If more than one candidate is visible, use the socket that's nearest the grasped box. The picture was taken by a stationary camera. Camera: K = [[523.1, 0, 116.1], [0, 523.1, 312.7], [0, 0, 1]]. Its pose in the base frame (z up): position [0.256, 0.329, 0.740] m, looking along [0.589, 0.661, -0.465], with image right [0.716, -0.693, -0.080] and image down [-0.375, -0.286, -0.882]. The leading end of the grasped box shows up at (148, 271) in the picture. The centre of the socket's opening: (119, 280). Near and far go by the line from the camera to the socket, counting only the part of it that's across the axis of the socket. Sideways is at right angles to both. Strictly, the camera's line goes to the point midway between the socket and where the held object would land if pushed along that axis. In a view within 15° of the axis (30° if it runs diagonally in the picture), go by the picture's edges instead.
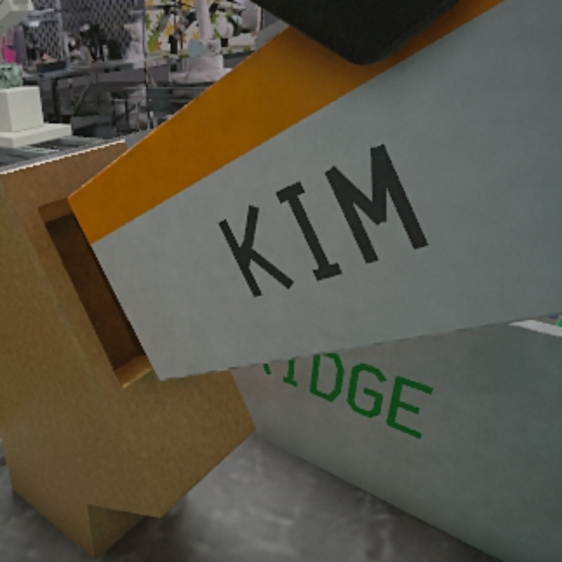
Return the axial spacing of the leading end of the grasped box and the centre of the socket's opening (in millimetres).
12
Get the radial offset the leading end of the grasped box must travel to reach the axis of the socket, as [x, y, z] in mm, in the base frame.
[-1.4, 0.6, 1.1]
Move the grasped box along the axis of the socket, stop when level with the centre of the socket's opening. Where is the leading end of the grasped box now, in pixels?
(124, 282)
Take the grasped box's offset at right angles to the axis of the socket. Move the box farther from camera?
No
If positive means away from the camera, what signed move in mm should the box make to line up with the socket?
-1 mm
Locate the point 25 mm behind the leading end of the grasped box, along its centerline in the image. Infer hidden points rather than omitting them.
(209, 244)
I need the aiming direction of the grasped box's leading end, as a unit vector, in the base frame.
[-0.01, 0.86, -0.51]
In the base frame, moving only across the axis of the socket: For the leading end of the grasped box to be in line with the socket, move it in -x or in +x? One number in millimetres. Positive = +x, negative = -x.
-1
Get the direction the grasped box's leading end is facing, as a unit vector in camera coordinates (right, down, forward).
[-0.57, 0.21, 0.80]
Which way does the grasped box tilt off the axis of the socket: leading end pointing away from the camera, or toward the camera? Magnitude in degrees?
0.8° toward
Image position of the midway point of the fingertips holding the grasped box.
(445, 15)
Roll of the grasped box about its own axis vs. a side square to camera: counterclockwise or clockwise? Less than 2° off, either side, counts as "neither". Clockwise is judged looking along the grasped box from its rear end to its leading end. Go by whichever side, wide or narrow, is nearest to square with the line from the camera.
counterclockwise
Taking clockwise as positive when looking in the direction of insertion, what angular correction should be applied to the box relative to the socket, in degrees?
2.3°
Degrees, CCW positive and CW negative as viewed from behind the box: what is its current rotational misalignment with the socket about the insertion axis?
2.3°
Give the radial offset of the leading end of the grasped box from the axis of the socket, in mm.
2
